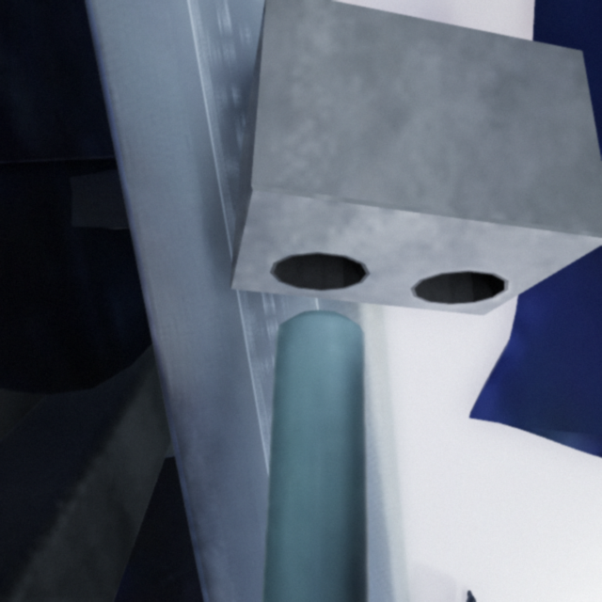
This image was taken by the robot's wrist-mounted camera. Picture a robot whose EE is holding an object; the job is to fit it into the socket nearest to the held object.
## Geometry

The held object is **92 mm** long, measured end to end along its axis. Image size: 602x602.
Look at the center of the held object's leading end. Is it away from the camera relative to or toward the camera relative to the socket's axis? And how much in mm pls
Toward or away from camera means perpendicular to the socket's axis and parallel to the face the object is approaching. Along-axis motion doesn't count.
toward, 3.4 mm
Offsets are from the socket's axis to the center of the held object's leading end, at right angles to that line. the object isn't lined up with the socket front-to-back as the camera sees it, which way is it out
forward, toward the camera
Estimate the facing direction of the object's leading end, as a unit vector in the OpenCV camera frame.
[0.04, -0.91, 0.41]
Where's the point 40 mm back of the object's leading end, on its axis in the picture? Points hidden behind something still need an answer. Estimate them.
(315, 533)
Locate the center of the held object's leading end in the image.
(320, 320)
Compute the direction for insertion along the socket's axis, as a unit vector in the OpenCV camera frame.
[0.04, -0.94, 0.34]
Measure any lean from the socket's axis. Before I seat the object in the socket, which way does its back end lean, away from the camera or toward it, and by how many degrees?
Toward the camera, by 4 degrees.
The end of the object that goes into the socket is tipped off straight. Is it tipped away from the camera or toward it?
away
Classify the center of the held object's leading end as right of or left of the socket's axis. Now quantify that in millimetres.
right, 0.5 mm
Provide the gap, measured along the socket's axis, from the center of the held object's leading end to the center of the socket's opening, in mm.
12.0 mm
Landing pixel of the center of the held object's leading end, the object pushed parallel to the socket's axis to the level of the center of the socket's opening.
(322, 266)
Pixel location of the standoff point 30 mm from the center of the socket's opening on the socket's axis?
(315, 412)
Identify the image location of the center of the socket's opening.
(319, 273)
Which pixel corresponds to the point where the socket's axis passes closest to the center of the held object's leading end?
(318, 325)
